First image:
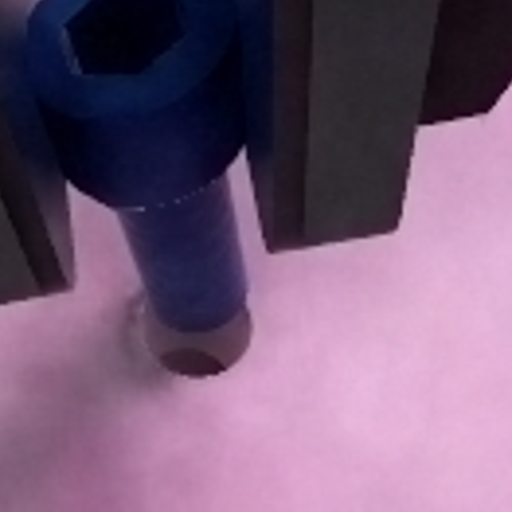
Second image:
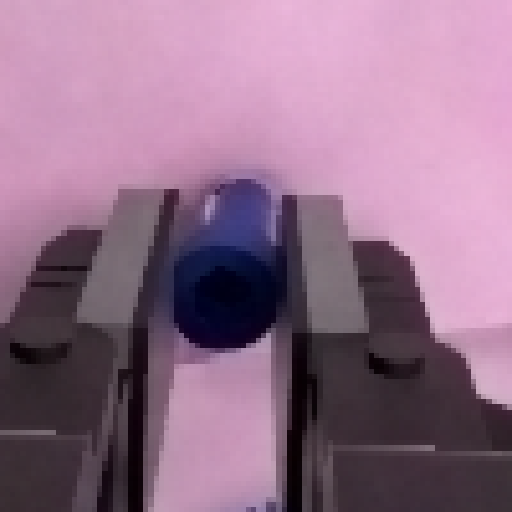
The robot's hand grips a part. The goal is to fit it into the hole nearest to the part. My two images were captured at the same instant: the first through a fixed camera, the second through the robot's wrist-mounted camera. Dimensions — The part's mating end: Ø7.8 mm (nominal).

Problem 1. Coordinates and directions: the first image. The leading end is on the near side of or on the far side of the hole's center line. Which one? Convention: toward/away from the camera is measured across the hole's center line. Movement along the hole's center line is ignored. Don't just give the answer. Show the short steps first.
The first image: leading end at (199, 292), hole at (196, 326)
The second image: leading end at (244, 207), hole at (239, 210)
Let g be the gap along the axis, d the offset away from the first image's camera, and s the offset to the right in the first image
s ≈ -0.2 mm
In the first image it looks 2.6 mm out along the axis: 0.46 g + 0.89 d = 2.6
In the second image it looks -0.3 mm out along the axis: 0.47 g - 0.76 d + 0.46 s = -0.3
Solving: g = 2.3 mm, d = 1.7 mm
Final answer: far side
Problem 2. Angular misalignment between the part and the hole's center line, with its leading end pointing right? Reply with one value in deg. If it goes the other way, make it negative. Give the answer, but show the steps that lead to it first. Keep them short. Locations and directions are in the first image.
Leading end at (199, 292)
20 mm back along its center line: (148, 113)
If it were straight, that would be at (224, 123)
The difference has a component of 77.1 px left
At about 17.01 px/mm, that's 77.1 / 17.01 = 4.5 mm
Its tail end leans asin(4.5 / 20) = 13° that way, so its leading end points right
Final answer: 13
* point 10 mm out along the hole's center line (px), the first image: (206, 259)
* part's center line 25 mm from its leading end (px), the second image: (224, 292)
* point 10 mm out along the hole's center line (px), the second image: (249, 248)
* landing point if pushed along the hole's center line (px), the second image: (242, 198)
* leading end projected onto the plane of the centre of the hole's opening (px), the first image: (196, 306)
